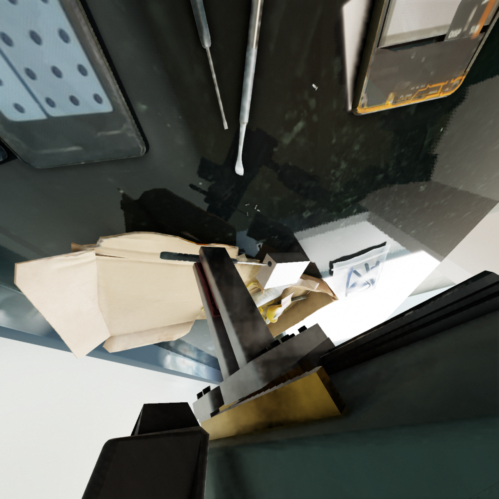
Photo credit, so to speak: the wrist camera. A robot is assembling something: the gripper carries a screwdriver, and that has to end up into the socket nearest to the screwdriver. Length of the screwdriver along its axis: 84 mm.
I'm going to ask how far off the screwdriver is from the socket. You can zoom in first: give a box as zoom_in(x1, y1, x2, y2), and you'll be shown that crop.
zoom_in(210, 220, 310, 320)
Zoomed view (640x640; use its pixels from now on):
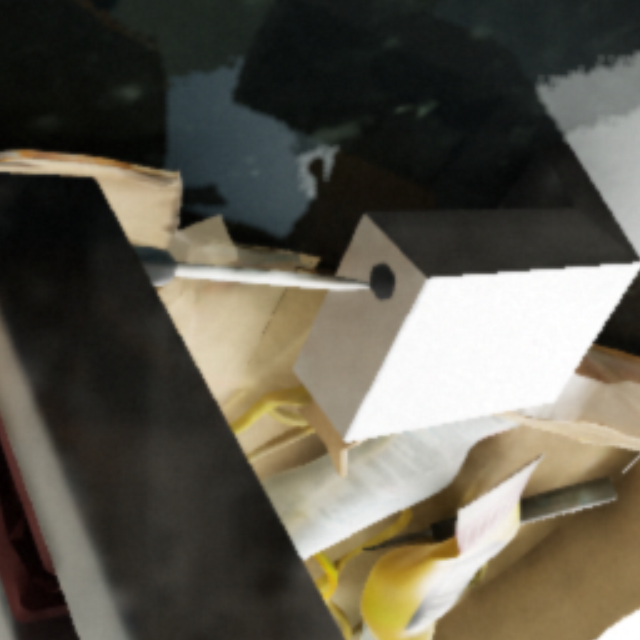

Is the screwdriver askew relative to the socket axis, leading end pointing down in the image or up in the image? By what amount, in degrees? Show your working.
Leading end at [367, 285]
30 mm back along its center line: [183, 270]
If it were straight, that would be at [183, 299]
The difference has a component of 29.4 px up in the image
At about 8.15 px/mm, that's 29.4 / 8.15 = 3.6 mm
Its rear end leans asin(3.6 / 30) = 7° that way, so its leading end points down in the image
So: 7° down

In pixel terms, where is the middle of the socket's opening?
[382, 281]

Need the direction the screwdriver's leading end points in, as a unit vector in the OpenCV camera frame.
[0.82, 0.12, 0.56]

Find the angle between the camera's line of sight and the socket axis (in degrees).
48

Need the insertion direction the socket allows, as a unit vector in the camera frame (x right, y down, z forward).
[0.82, 0.00, 0.57]

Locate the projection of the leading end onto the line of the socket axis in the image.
[366, 282]

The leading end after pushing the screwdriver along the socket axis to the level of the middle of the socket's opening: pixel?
[383, 284]
